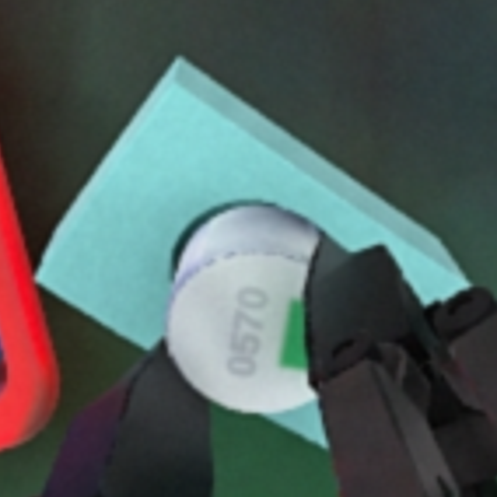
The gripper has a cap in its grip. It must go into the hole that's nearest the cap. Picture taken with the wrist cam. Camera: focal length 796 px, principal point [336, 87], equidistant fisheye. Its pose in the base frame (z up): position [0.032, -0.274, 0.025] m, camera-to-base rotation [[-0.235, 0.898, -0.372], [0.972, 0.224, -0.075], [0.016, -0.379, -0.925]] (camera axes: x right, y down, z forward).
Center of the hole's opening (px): [247, 272]
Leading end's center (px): [261, 283]
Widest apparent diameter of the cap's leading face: 169 px
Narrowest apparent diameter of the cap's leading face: 152 px
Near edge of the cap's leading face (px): [251, 204]
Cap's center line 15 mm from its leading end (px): [258, 319]
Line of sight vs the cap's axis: 25°
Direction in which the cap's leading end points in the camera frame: [-0.05, -0.18, 0.98]
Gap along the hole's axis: 24.3 mm
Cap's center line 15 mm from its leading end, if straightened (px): [268, 322]
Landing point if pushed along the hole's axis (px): [254, 234]
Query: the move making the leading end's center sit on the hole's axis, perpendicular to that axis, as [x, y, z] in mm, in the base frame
[7.9, 0.1, -5.1]
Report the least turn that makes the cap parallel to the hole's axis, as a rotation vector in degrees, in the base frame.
[-6, 1, 3]
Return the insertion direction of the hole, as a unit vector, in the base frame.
[-0.52, -0.27, -0.81]
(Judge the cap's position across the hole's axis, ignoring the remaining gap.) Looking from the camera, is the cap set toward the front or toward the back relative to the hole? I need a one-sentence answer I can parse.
It is set toward the front.
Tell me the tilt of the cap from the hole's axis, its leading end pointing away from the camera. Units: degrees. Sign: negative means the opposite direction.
+3
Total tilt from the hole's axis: 7°
